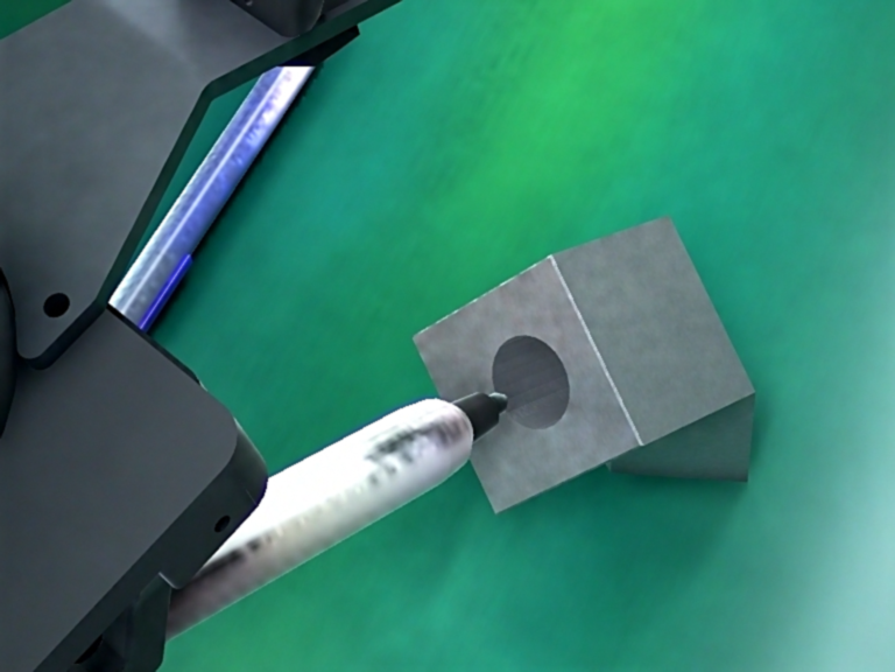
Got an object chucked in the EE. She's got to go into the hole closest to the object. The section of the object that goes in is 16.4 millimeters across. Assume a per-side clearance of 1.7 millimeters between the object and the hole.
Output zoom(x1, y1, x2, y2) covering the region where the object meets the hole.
zoom(240, 190, 610, 560)
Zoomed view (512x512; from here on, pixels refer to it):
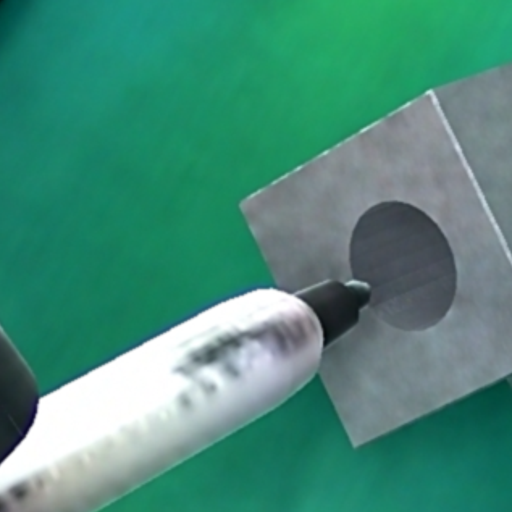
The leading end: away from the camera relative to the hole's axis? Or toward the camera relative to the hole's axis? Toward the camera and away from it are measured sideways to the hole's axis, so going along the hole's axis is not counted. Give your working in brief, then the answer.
Leading end at x=366, y=289, hole at x=402, y=266
Gap along the axis ≈ 6.6 mm
Pushed straight in, it lands at x=394, y=278
Its miss has a component of 11.8 px away from the camera
Scale that way ≈ 5.16 px/mm
Offset = 11.8 / 5.16 = 2.3 mm
So: away
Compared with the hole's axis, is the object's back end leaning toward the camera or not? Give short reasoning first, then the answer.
If it were straight, the object would be seen about 42° from end-on
It's seen about 47° from end-on
Its back end leans 47 - 42 = 5° away from the camera, so its leading end points toward the camera
So: no
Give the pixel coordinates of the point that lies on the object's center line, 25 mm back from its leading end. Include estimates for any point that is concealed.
x=252, y=353
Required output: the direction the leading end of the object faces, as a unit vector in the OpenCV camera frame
[0.66, -0.33, 0.68]
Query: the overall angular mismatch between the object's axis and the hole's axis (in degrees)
7
